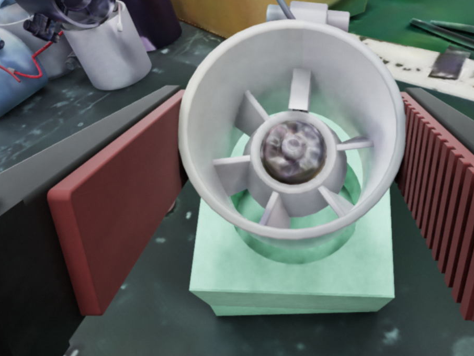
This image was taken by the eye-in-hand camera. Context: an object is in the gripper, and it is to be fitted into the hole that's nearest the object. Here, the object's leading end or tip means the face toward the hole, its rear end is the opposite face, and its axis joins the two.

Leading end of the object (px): (295, 175)
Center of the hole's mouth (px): (295, 198)
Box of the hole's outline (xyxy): [228, 140, 362, 264]
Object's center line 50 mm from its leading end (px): (292, 131)
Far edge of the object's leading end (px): (292, 104)
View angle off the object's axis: 13°
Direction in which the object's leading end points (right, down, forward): [0.01, 0.14, 0.99]
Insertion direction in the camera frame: [0.01, 0.36, 0.93]
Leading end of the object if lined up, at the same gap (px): (294, 174)
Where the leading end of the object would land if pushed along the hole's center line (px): (295, 199)
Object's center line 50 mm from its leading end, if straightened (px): (292, 93)
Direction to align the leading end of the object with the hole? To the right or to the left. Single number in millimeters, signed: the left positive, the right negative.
0
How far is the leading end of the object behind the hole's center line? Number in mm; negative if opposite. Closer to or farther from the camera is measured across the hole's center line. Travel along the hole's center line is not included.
0
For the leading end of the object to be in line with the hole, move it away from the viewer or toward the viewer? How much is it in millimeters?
0 mm
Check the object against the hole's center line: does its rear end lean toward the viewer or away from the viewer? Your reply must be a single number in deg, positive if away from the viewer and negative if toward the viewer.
-13
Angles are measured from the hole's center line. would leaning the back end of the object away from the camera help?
yes
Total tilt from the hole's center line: 13°
